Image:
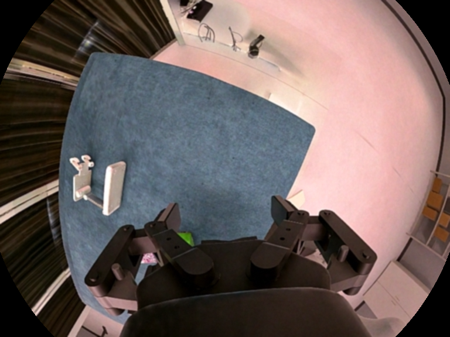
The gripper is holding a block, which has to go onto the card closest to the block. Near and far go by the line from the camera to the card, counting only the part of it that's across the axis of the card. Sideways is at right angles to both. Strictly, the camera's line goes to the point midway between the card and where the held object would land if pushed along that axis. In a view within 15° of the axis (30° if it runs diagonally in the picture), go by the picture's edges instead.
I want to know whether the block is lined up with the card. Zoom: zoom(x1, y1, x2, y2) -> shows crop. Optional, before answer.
zoom(140, 190, 240, 290)
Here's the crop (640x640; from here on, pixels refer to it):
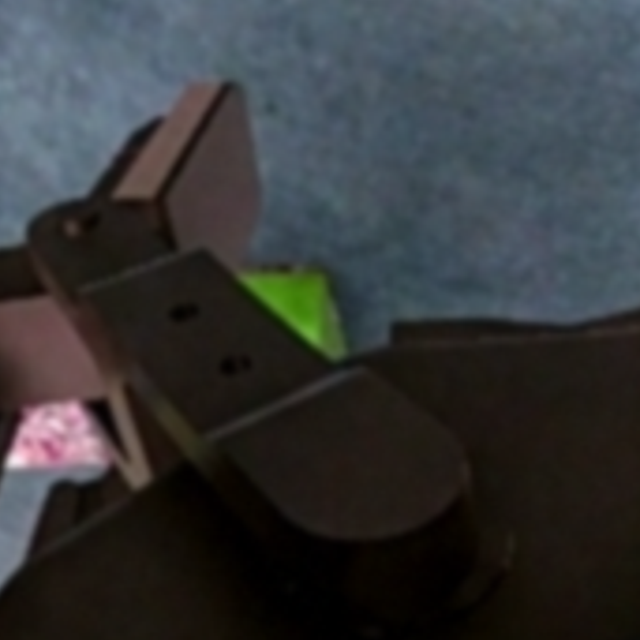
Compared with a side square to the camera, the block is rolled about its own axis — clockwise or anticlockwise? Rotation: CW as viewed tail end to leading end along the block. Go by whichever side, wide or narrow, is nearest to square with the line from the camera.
Anticlockwise
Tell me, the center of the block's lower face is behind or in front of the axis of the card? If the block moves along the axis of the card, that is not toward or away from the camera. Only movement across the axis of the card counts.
In front
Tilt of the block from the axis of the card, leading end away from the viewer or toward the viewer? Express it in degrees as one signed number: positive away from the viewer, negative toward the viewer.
-11
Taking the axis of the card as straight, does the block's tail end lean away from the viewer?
Yes
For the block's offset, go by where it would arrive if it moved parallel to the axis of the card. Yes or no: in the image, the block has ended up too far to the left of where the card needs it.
Yes
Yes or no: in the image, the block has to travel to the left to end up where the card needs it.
No
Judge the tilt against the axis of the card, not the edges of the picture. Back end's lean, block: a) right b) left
a
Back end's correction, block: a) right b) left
b
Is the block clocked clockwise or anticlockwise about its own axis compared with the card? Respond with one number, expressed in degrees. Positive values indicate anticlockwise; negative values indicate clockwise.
+1
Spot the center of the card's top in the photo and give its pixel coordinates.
(271, 360)
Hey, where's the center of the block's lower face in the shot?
(258, 333)
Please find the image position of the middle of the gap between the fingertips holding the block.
(251, 396)
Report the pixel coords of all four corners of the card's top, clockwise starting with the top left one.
(175, 265), (327, 264), (363, 442), (224, 441)
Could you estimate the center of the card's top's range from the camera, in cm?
41.8 cm
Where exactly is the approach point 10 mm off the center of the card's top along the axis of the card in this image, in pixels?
(267, 376)
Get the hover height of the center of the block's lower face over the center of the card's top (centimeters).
1.00 cm
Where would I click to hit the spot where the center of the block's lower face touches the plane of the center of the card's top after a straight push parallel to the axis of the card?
(264, 317)
